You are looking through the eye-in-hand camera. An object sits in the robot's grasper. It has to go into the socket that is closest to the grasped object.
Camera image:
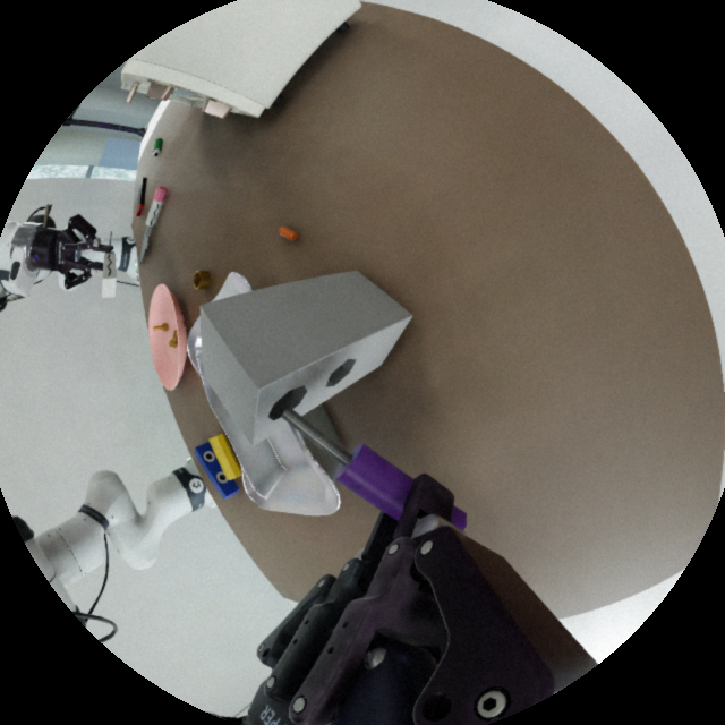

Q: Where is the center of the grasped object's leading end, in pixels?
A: (284, 411)
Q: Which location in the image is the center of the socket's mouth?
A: (288, 403)
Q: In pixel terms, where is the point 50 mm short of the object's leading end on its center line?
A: (373, 478)
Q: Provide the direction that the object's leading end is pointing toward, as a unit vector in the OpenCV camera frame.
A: [-0.79, -0.61, 0.04]
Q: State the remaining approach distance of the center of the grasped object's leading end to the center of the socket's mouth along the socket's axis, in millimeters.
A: 4.1 mm
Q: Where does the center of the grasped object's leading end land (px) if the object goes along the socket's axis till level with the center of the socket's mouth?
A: (278, 404)
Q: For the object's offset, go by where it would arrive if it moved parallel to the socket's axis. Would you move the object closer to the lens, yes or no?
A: No
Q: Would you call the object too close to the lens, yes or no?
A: Yes
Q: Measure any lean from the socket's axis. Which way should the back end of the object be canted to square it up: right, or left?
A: It should be canted left.
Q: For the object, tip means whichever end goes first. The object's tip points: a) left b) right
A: a
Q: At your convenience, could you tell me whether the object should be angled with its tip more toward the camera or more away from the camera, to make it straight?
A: Away
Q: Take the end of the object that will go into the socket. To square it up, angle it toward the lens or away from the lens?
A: Away from the lens
